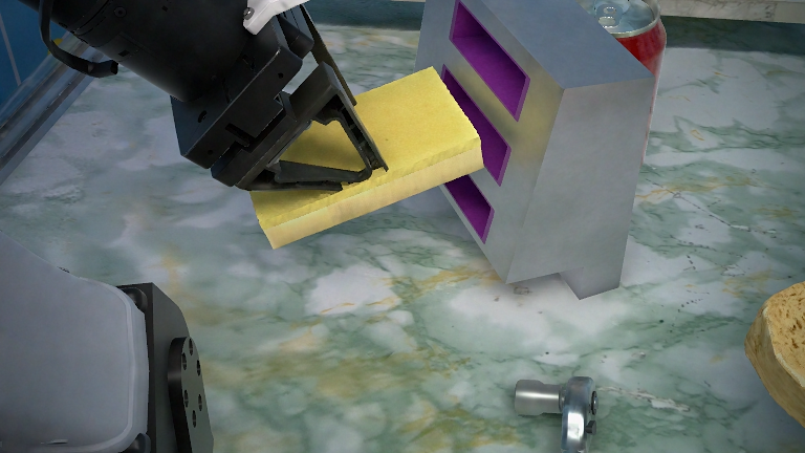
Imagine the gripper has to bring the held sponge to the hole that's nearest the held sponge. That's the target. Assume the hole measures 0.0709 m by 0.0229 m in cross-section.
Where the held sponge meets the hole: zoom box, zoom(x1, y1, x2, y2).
zoom(170, 0, 530, 360)
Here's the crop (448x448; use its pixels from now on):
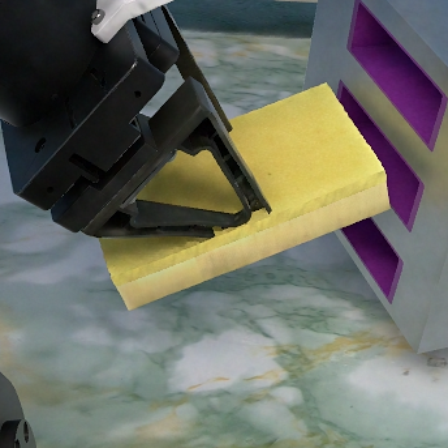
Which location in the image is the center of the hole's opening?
(374, 153)
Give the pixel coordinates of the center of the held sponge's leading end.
(359, 142)
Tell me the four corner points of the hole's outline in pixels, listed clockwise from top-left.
(343, 84), (419, 181), (407, 226), (334, 128)
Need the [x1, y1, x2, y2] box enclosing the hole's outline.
[334, 84, 419, 226]
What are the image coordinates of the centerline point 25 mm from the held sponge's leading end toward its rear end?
(303, 163)
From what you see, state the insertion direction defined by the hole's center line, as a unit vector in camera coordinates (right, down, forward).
[0.91, -0.17, 0.38]
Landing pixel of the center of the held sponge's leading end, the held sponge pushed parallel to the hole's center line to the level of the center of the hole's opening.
(370, 140)
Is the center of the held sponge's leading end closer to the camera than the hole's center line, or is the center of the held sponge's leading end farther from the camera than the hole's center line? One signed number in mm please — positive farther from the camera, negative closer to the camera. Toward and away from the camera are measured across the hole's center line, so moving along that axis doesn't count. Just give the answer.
2
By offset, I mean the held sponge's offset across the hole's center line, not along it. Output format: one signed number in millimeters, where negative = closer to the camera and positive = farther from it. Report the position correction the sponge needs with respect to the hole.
-2
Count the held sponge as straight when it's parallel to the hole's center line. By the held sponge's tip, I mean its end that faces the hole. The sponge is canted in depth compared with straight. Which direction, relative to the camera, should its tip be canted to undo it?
Away from the camera
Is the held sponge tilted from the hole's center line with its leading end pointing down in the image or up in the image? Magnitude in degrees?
13° up
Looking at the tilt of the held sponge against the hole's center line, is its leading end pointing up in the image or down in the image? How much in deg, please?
13° up
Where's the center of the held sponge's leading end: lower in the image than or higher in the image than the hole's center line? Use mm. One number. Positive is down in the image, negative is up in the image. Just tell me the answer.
-5
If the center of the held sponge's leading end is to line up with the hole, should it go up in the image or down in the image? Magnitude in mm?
5 mm down
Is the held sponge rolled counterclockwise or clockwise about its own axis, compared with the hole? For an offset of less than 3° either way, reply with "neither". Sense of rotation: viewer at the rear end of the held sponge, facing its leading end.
counterclockwise
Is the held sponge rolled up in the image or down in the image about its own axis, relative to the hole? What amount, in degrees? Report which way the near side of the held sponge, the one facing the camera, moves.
4° up
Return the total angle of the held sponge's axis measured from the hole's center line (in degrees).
20
